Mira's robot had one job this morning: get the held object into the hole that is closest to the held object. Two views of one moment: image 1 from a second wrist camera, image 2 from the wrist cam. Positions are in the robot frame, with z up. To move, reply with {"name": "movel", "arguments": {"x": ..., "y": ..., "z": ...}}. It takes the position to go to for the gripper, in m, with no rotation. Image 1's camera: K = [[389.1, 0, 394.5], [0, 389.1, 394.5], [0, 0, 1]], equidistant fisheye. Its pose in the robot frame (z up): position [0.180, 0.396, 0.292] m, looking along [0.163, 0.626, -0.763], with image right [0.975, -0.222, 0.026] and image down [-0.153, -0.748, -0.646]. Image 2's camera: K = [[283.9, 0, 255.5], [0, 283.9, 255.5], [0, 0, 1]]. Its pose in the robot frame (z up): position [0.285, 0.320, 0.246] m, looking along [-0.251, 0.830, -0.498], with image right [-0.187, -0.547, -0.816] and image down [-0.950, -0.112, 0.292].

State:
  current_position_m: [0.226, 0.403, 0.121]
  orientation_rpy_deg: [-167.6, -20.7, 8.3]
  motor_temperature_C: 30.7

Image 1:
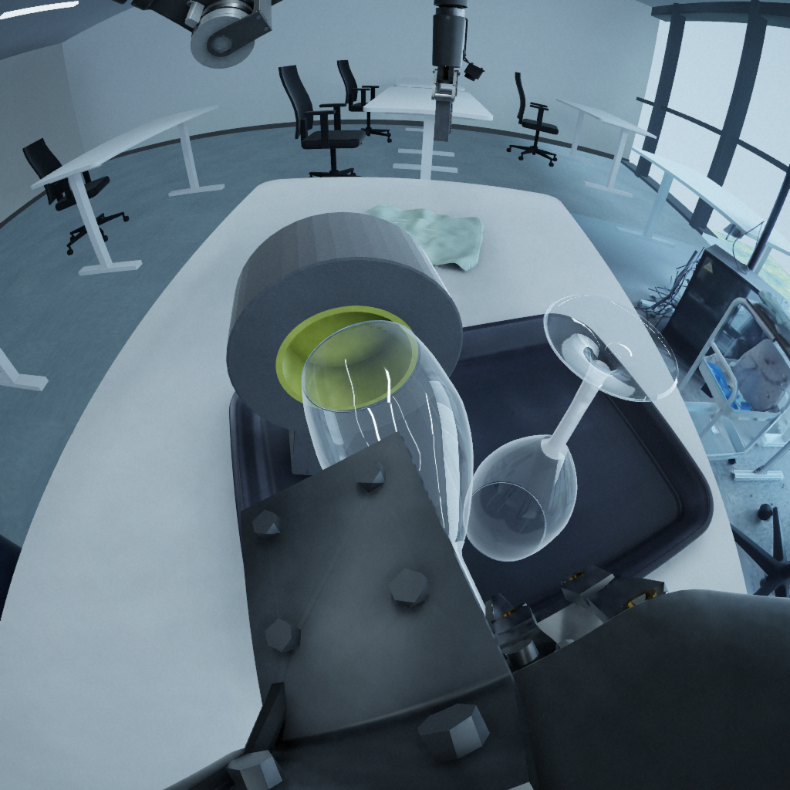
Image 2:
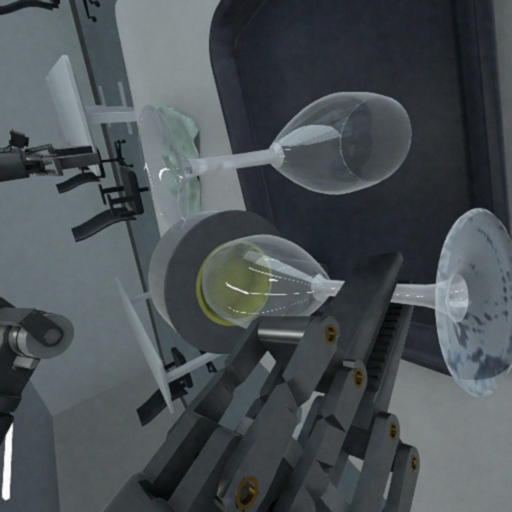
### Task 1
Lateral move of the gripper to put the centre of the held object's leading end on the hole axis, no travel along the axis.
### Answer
{"name": "movel", "arguments": {"x": 0.219, "y": 0.403, "z": 0.116}}
